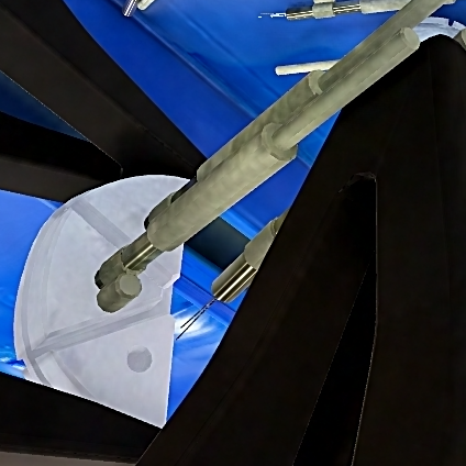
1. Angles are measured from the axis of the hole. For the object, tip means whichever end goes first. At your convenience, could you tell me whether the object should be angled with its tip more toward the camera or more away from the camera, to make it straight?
Away
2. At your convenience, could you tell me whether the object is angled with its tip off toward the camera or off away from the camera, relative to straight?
Toward
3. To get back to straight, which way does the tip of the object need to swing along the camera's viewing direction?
Away from the camera
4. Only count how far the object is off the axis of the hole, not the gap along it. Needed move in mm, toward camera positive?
2.6 mm
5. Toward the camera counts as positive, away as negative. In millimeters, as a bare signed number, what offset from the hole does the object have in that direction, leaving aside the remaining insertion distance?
-2.6
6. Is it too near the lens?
No
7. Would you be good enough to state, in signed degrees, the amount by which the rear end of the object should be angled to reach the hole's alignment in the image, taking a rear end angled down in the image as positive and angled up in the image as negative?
+7.9°
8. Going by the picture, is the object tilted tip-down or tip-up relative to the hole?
tip-down
